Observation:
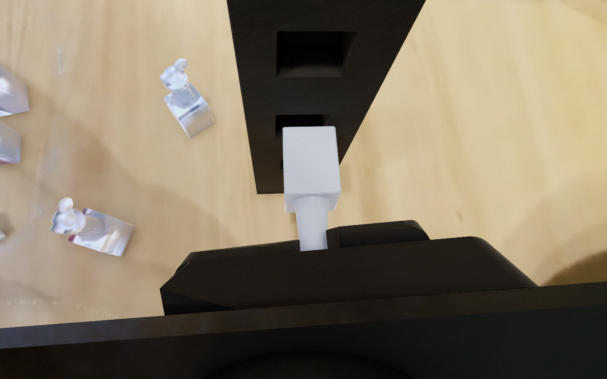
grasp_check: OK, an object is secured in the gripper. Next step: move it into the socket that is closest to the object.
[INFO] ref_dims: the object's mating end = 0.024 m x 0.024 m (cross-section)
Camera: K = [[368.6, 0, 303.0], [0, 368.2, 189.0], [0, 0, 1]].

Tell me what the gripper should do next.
Tilt the object's back end 7° farther from the camera, pivoting on its leading end. Move the object 2.6 mm left and 1.7 mm closer to the camera. Then guide it straight in.

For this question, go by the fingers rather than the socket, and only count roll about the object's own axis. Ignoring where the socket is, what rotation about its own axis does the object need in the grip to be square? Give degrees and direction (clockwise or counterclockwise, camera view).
8° counterclockwise

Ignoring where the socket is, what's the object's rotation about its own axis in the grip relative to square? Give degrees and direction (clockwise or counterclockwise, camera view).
8° clockwise
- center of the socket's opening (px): (301, 126)
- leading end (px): (307, 139)
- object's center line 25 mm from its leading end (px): (310, 186)
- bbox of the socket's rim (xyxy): [275, 114, 330, 137]
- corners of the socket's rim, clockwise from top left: (275, 115), (330, 114), (323, 136), (275, 137)
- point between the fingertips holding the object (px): (314, 249)
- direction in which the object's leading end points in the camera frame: [-0.05, -0.92, 0.39]
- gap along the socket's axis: 6.1 mm
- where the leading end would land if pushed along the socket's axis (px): (306, 127)
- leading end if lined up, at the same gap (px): (302, 138)
